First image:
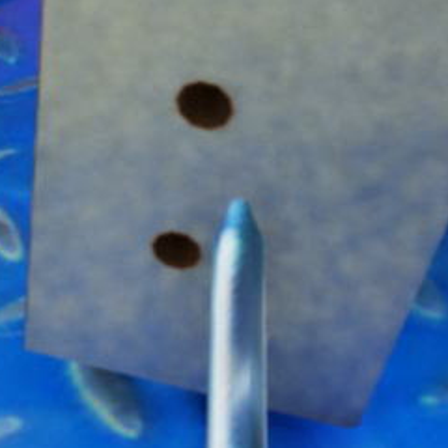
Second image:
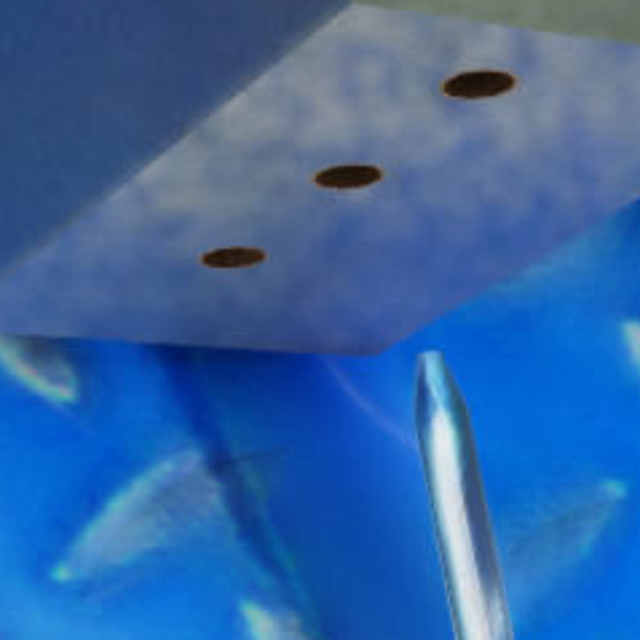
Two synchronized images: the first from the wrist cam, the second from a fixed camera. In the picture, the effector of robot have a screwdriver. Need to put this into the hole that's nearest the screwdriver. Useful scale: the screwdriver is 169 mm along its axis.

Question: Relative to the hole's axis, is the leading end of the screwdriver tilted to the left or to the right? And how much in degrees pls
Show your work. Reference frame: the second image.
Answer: Leading end at [428, 352]
20 mm back along its center line: [467, 544]
If it were straight, that would be at [453, 541]
The difference has a component of 13.3 px to the right
At about 9.93 px/mm, that's 13.3 / 9.93 = 1.3 mm
Its rear end leans asin(1.3 / 20) = 4° that way, so its leading end points to the left
=> Left, 4°

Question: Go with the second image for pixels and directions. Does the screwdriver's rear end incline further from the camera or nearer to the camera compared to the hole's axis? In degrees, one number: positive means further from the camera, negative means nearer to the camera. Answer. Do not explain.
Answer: 11

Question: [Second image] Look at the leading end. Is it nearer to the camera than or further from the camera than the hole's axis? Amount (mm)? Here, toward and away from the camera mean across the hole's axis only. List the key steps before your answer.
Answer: The second image: leading end at [428, 352], hole at [348, 177]
The first image: leading end at [239, 205], hole at [204, 105]
Let g be the gap along the axis, d the offset away from the second image's camera, and s the offset to the right in the second image
s ≈ 5.8 mm
In the second image it looks 18.7 mm out along the axis: 0.94 g + 0.35 d = 18.7
In the first image it looks 7.4 mm across the axis (right is positive): 0.65 d + 0.76 s = 7.4
Solving: g = 18.2 mm, d = 4.6 mm
=> Further, 4.6 mm

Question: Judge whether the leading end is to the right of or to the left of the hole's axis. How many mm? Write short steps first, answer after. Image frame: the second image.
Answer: Leading end at [428, 352], hole at [348, 177]
Gap along the axis ≈ 18.2 mm
Pushed straight in, it lands at [406, 185]
Its miss has a component of 56.2 px to the right
Scale that way ≈ 9.72 px/mm
Offset = 56.2 / 9.72 = 5.8 mm
=> Right, 5.8 mm
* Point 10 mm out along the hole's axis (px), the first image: [191, 147]
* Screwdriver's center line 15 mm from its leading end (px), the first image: [238, 301]
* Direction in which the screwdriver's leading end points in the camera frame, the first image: [0.00, -0.83, 0.55]
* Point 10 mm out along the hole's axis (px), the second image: [360, 269]
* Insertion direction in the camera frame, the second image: [-0.13, -0.95, 0.28]
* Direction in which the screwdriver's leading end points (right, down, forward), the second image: [-0.20, -0.98, 0.08]
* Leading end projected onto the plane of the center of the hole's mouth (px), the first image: [258, 124]
